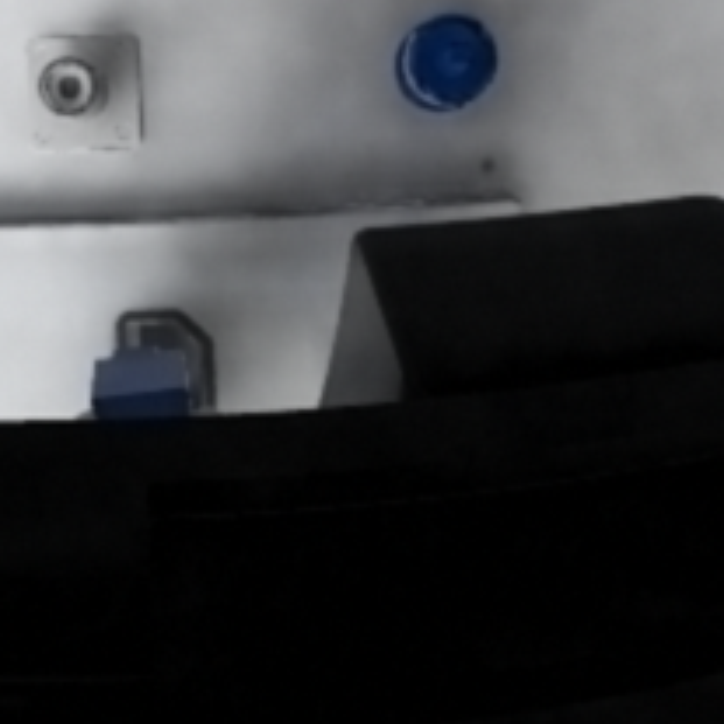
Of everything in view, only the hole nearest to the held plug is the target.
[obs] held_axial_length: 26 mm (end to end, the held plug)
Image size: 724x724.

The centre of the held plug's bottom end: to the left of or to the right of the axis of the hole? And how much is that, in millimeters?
2.1 mm left
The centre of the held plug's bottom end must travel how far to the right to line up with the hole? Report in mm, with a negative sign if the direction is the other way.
2.1
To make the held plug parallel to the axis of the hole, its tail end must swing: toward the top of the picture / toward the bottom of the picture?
Up
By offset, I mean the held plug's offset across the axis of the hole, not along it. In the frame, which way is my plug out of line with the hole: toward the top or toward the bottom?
bottom
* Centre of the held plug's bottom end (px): [148, 398]
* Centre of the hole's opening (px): [164, 385]
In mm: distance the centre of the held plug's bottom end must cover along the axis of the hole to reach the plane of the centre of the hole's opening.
Unclear from nearly end-on: roughly 0 to 6 mm. A look from the side would help.
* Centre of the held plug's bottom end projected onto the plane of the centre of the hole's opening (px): [149, 395]
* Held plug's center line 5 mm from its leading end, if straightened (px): [144, 404]
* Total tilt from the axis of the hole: 11°
